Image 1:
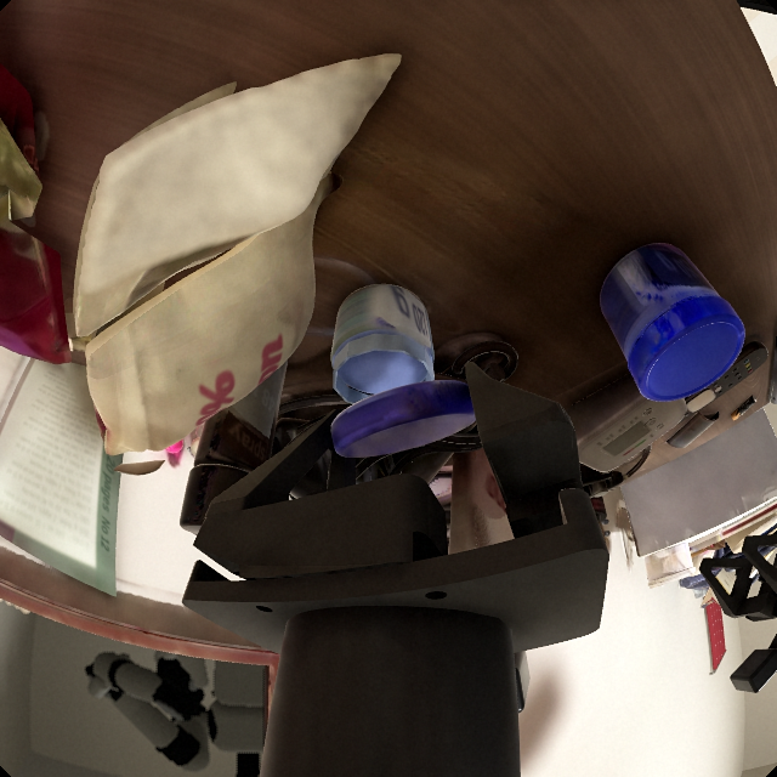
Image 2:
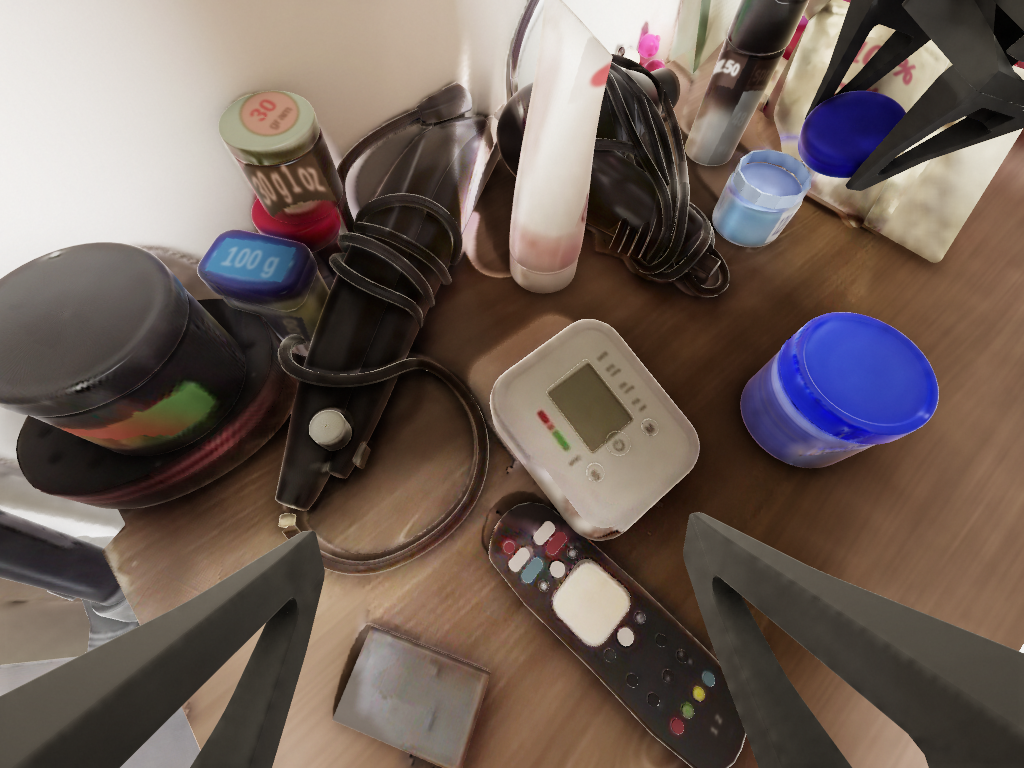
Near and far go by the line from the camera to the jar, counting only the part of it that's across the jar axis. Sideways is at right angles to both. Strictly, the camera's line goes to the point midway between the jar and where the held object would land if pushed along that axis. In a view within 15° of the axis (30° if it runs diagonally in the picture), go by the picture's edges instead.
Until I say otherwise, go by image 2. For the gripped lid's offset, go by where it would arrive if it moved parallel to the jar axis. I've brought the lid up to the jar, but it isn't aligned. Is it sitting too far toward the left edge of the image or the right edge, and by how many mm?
The right edge, 30.1 mm

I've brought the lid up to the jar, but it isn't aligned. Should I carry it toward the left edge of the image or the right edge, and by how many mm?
The left edge, 30.1 mm

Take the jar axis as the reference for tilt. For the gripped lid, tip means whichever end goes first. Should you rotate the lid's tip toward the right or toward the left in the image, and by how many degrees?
Toward the left, 11°

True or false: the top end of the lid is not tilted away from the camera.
True
